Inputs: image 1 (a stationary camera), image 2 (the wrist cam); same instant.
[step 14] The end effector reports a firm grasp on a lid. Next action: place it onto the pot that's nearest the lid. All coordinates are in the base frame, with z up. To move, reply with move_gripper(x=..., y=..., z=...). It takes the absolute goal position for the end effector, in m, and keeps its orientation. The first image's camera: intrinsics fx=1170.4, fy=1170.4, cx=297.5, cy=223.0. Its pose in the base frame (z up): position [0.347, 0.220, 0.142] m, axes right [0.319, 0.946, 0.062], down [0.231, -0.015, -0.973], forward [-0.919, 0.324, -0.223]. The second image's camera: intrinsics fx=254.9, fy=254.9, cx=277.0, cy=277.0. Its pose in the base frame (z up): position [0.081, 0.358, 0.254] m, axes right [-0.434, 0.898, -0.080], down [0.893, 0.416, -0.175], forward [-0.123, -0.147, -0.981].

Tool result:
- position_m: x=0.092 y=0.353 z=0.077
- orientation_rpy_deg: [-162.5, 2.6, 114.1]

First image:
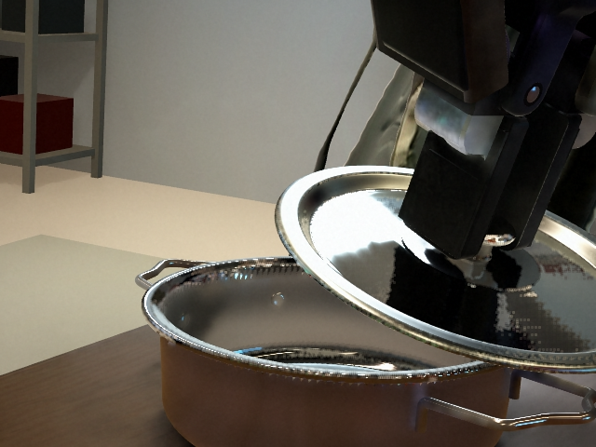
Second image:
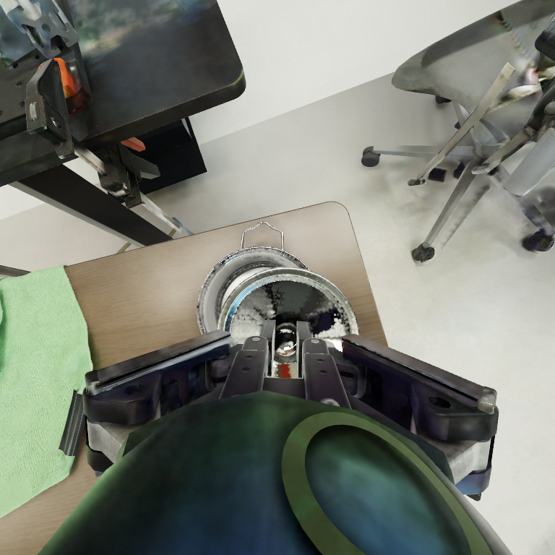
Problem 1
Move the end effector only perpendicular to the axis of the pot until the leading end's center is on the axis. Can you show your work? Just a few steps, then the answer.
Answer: Now at x=0.092 y=0.353 z=0.077
Move by x=-0.010 y=-0.029 z=0.000
x: 0.092 - 0.010 = 0.082
y: 0.353 - 0.029 = 0.324
z: 0.077 + 0.000 = 0.077
So: move_gripper(x=0.082, y=0.324, z=0.077)
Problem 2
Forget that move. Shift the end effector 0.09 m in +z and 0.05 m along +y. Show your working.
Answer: Now at x=0.092 y=0.353 z=0.077
Move by x=0.000 y=0.050 z=0.090
x: 0.092 + 0.000 = 0.092
y: 0.353 + 0.050 = 0.403
z: 0.077 + 0.090 = 0.167
So: move_gripper(x=0.092, y=0.403, z=0.167)
